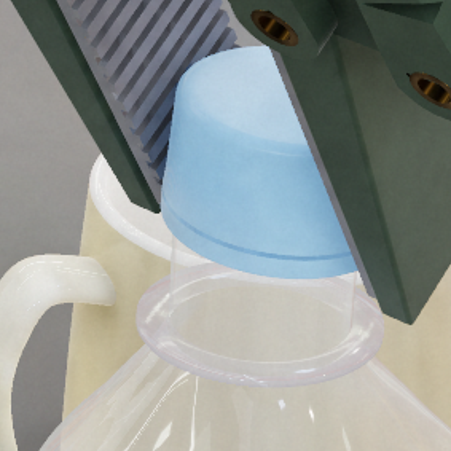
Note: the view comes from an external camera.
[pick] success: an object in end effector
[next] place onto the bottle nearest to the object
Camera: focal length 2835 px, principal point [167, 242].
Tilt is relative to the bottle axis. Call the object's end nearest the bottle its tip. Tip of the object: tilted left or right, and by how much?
Left by 4°
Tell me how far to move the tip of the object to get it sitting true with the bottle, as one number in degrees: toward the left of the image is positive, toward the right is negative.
-4°
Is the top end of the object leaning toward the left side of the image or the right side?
Right side
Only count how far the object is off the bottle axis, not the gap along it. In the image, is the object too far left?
No
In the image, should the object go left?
Yes
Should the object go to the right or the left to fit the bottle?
It should go to the left.
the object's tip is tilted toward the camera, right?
no
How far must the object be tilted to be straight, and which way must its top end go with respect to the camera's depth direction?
2 degrees, top end away from the camera
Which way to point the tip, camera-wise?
Toward the camera.
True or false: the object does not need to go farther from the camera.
True
